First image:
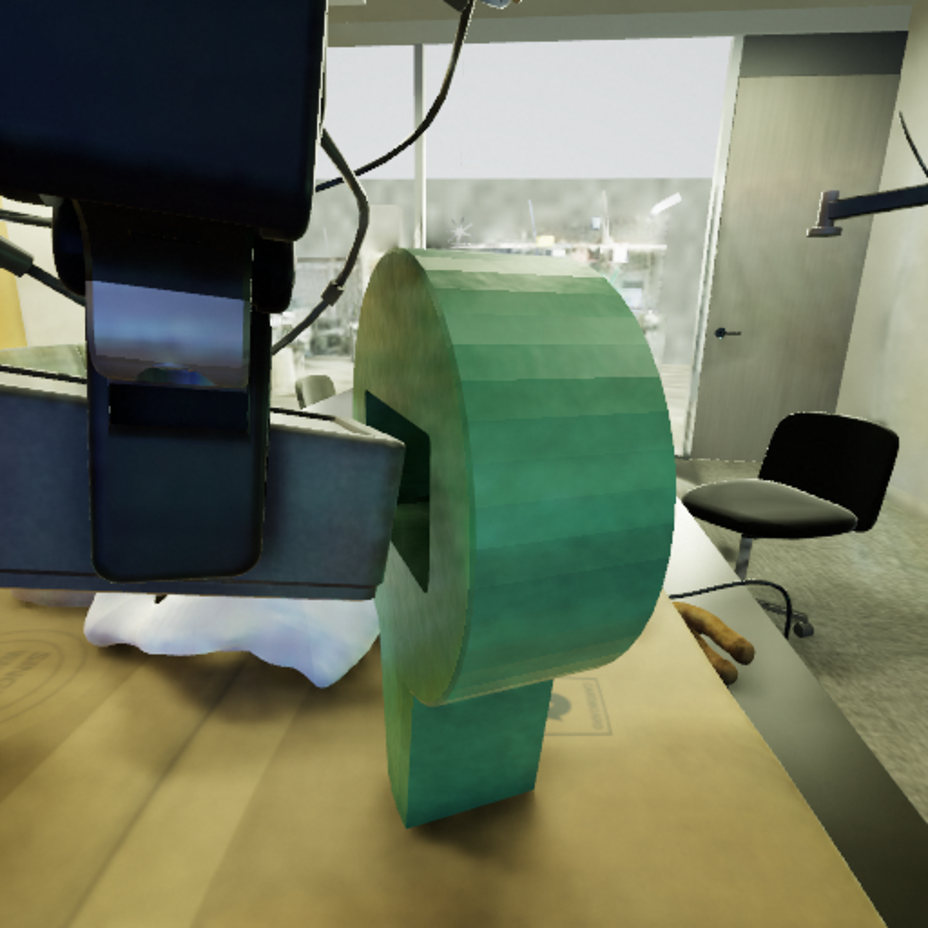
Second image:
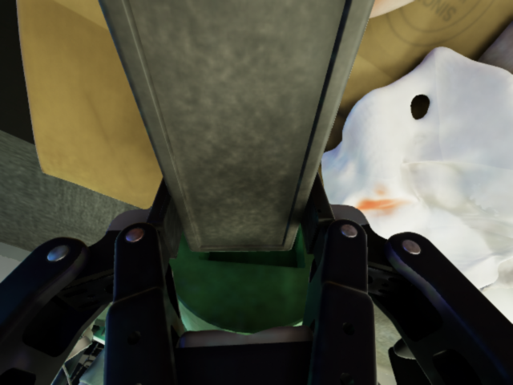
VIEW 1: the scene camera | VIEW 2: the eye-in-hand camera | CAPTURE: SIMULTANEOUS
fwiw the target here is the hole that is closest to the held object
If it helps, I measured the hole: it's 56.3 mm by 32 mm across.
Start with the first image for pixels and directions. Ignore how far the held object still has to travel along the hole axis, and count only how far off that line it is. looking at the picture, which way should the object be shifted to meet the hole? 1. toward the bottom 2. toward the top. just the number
2
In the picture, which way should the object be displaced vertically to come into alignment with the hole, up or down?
Up
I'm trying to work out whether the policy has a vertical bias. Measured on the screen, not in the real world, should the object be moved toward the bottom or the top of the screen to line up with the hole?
Top
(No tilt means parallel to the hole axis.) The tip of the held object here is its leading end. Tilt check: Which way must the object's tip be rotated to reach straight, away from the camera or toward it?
The tip must be rotated 3° toward the camera.
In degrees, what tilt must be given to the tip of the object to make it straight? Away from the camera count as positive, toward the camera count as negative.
-3°
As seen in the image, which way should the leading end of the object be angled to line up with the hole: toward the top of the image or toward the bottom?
top
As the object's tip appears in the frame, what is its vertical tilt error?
Tip tilted down
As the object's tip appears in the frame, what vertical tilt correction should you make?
Tip tilted up
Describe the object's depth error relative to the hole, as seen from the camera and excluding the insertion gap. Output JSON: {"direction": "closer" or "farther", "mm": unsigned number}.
{"direction": "closer", "mm": 6}
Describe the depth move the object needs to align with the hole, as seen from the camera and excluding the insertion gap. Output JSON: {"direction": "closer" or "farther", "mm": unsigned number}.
{"direction": "farther", "mm": 6}
